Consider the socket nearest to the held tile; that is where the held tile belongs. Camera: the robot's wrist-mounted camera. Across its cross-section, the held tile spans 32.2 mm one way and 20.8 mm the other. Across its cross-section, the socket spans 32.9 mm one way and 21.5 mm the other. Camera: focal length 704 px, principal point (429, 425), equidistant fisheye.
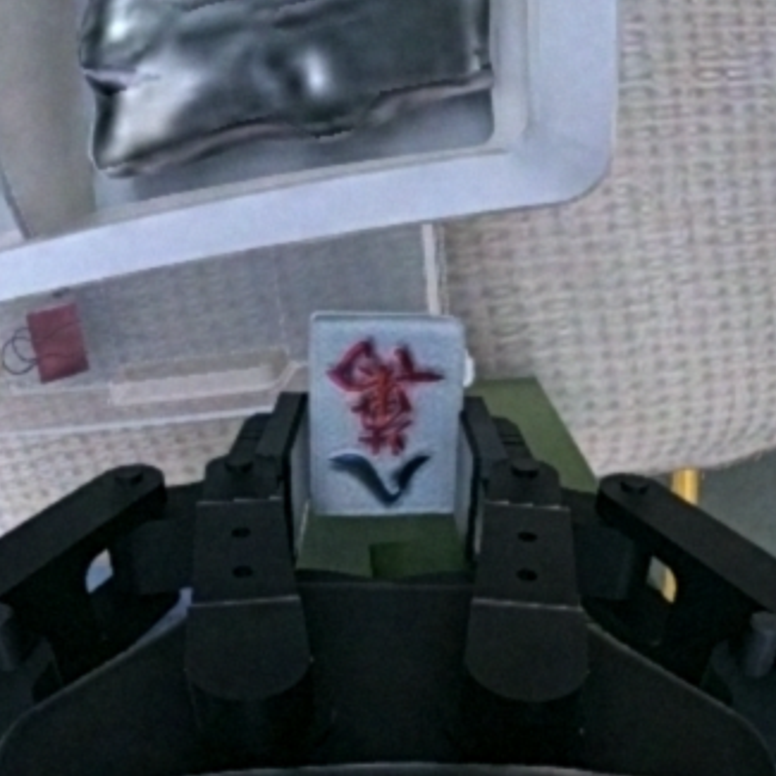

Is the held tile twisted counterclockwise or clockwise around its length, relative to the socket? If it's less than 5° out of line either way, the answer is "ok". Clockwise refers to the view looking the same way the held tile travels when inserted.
Counterclockwise

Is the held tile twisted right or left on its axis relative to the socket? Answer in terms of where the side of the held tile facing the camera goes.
Right

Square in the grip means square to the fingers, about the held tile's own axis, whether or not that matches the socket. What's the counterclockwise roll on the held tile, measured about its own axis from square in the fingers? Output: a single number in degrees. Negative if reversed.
+6

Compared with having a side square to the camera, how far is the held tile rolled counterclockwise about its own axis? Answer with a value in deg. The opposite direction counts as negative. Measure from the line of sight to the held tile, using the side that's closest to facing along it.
+7

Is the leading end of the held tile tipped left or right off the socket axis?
Left

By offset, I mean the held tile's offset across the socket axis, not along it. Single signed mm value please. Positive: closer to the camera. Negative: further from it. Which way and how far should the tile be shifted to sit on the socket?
-10

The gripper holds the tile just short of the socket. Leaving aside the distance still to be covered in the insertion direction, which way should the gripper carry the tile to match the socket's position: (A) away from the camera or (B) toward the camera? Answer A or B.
A

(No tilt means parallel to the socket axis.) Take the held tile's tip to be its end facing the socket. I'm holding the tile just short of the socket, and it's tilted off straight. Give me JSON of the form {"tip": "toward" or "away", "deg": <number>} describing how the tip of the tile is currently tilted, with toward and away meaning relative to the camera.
{"tip": "toward", "deg": 12}

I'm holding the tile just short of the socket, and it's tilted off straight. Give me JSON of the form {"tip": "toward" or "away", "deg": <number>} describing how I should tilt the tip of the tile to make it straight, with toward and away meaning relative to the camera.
{"tip": "away", "deg": 12}
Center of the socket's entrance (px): (431, 560)
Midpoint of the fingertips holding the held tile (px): (380, 444)
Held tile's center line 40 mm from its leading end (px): (384, 324)
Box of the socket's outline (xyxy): [366, 532, 500, 590]
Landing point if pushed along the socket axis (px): (391, 588)
